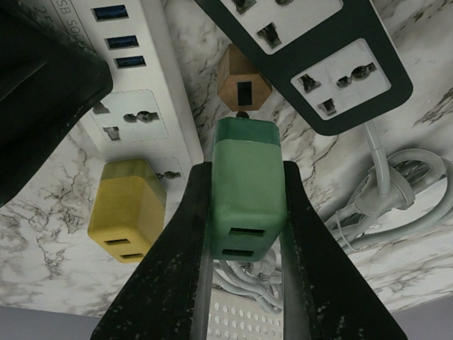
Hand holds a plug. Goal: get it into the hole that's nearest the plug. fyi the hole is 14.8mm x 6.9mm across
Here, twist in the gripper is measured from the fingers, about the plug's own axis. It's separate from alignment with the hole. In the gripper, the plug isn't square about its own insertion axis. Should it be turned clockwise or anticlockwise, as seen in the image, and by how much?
anticlockwise, 11°
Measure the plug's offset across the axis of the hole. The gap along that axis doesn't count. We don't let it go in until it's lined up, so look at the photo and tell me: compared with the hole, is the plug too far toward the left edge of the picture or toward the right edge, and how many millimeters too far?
Toward the left edge, 3.0 mm
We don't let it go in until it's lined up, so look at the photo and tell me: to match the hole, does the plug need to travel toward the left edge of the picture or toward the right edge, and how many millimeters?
Toward the right edge, 3.0 mm
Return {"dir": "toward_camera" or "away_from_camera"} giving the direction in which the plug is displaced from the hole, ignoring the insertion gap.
{"dir": "away_from_camera"}
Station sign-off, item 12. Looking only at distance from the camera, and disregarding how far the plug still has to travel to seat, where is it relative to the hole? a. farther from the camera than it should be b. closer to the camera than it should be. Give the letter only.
a
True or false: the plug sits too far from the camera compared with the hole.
True
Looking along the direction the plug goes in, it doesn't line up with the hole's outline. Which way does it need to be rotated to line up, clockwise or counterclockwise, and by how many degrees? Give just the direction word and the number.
counterclockwise 13
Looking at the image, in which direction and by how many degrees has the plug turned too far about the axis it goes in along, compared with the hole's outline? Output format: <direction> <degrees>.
clockwise 13
